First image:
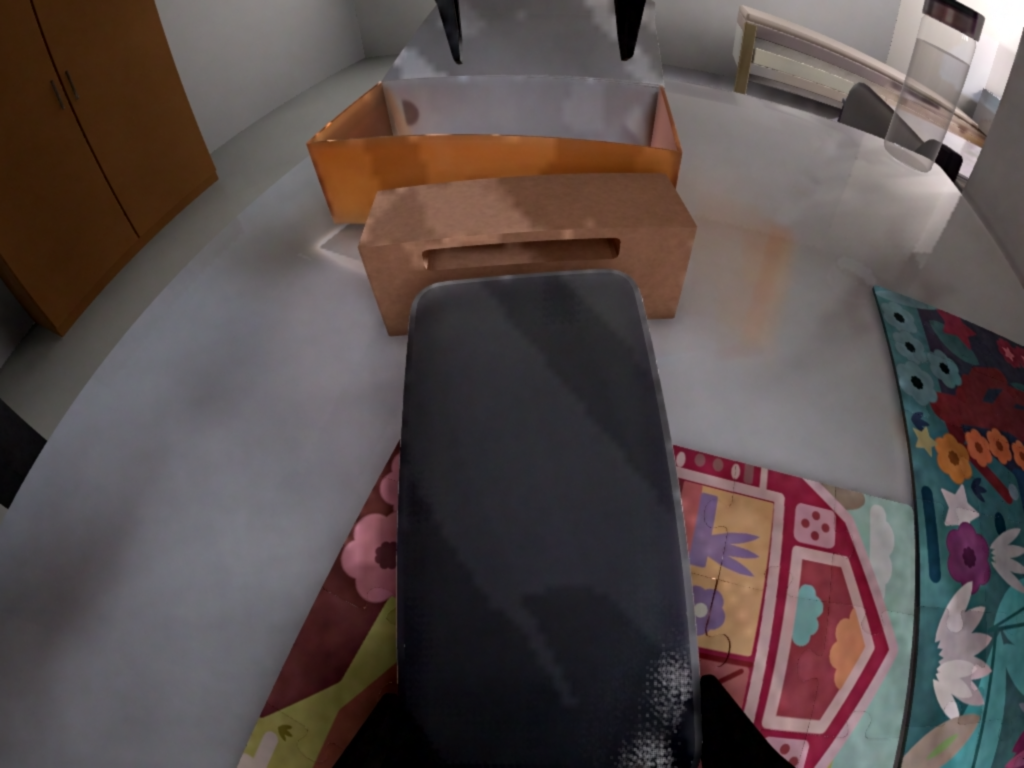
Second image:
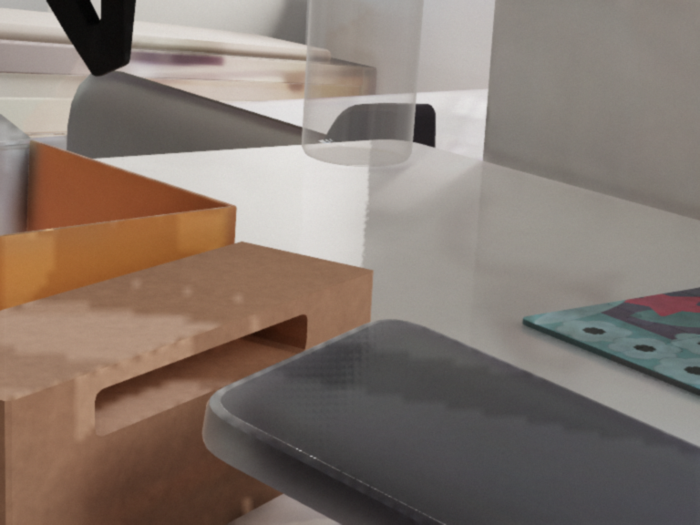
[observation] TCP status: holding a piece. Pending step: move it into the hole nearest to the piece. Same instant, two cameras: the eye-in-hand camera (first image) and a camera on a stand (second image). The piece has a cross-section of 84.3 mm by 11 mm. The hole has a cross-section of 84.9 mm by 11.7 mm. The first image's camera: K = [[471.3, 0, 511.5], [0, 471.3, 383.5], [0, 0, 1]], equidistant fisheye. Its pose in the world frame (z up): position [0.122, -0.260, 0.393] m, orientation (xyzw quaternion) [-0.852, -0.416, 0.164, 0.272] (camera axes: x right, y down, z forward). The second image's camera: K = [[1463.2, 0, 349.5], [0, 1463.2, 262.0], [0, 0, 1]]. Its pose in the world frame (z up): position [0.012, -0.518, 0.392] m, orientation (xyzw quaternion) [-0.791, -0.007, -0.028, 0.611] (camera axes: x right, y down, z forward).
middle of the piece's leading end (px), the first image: (523, 280)
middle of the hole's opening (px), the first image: (521, 252)
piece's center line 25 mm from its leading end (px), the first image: (527, 336)
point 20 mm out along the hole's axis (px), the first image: (524, 283)
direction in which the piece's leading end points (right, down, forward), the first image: [-0.04, -0.89, 0.46]
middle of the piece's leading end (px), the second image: (294, 369)
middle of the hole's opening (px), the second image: (210, 370)
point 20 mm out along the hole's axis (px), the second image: (274, 388)
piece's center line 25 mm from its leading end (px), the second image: (378, 409)
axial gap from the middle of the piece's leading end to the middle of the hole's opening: 26 mm
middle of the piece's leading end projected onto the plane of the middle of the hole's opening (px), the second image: (210, 346)
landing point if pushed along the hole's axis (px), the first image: (520, 240)
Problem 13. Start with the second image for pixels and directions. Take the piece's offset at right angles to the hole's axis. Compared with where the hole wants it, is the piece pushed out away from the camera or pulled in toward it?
Pulled in
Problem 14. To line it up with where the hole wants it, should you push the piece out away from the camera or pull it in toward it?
Push out
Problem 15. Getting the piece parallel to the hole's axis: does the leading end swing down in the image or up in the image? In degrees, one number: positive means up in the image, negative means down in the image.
-9.1
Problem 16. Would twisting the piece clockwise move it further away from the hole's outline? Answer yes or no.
No
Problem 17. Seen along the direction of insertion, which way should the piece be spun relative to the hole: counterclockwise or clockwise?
It should be spun clockwise.
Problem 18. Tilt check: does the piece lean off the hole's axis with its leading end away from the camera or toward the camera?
toward
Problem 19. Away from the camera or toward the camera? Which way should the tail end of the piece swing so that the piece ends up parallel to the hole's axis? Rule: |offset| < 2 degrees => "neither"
toward
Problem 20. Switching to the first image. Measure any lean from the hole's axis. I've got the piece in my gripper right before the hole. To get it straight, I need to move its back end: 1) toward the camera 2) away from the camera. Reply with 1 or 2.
1
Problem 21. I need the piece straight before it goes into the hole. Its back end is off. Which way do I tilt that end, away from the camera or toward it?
Toward the camera.
